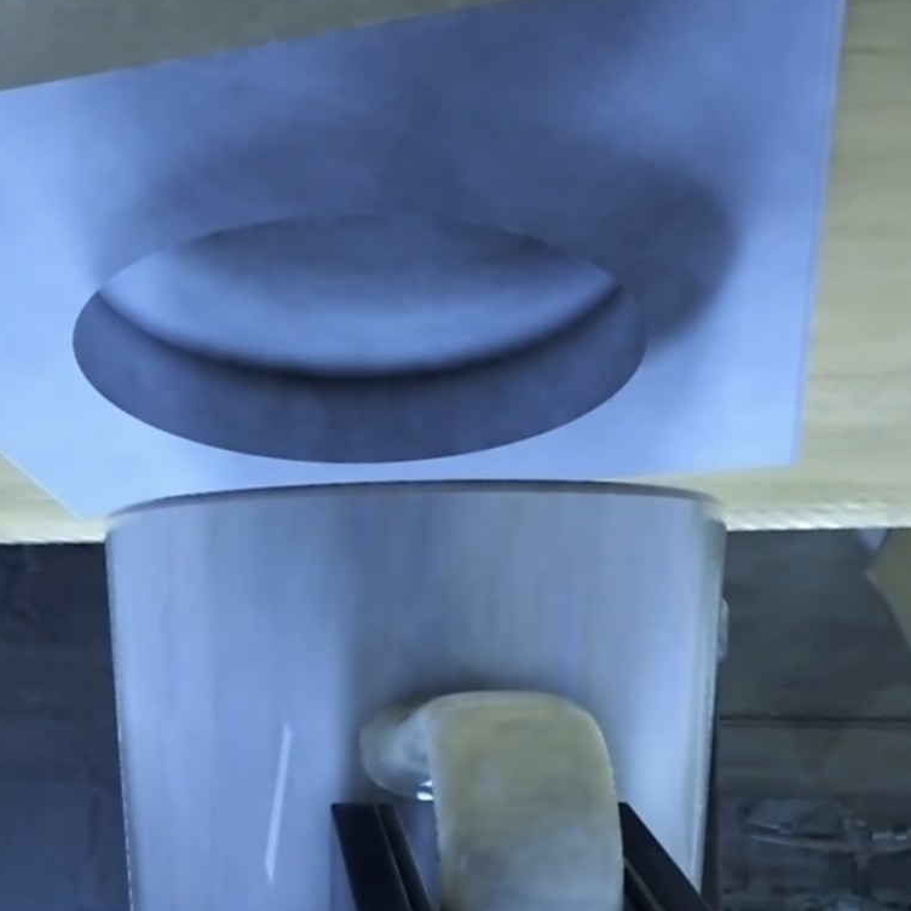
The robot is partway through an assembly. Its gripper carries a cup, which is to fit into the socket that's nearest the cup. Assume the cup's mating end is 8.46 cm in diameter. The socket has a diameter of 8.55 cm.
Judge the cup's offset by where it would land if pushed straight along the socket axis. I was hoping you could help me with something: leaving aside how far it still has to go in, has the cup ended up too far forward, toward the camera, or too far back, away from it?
forward

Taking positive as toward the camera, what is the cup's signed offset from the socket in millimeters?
+13.6 mm

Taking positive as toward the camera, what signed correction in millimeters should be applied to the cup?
-13.6 mm

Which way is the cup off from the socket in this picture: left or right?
right

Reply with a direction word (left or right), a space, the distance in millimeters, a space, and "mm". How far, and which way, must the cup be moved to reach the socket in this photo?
left 8.0 mm

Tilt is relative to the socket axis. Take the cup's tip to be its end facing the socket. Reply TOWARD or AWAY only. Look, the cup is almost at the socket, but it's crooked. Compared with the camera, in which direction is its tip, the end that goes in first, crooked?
TOWARD

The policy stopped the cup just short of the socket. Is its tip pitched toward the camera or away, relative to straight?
Its tip is pitched toward the camera.
